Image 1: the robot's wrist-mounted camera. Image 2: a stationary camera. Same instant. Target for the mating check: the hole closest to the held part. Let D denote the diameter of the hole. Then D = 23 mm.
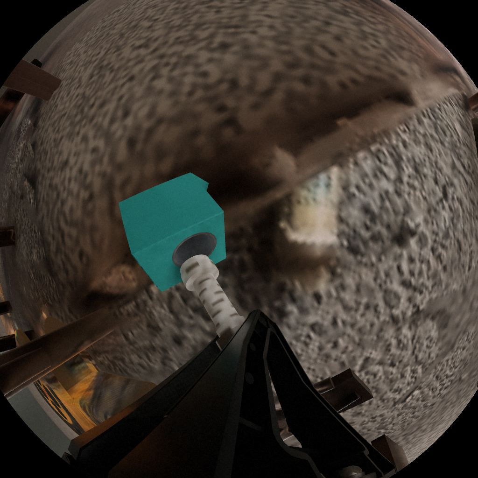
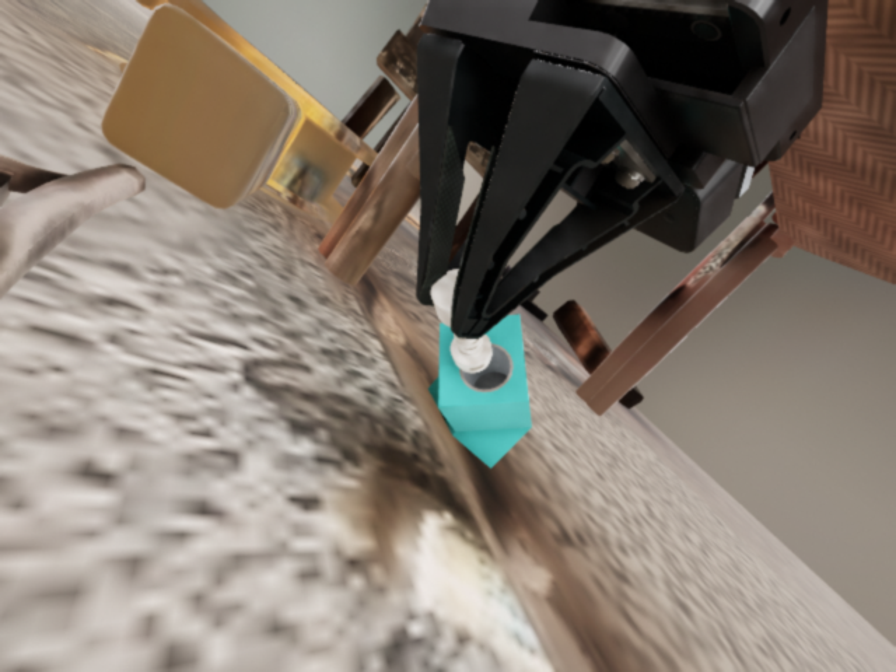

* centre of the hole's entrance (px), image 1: (195, 251)
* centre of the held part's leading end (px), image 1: (194, 265)
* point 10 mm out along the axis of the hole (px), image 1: (204, 265)
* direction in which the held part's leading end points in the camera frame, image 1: [-0.53, -0.66, 0.54]
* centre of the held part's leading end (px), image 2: (473, 357)
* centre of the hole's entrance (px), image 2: (485, 366)
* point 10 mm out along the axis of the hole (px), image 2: (482, 357)
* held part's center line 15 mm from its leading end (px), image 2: (469, 341)
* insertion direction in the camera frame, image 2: [0.22, 0.49, 0.84]
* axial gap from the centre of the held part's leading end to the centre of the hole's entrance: 4.4 mm
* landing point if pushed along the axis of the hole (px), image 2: (474, 361)
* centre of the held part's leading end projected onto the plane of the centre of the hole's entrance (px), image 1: (191, 259)
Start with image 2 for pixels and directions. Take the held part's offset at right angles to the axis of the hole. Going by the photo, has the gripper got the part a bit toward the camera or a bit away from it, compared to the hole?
A bit away from the camera, 4.7 mm.
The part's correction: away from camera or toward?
Toward the camera.
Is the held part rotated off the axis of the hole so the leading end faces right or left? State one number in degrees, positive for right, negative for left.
-3
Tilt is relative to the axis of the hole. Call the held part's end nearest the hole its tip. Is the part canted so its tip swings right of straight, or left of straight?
Left
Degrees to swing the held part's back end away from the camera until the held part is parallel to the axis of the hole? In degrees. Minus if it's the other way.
-1
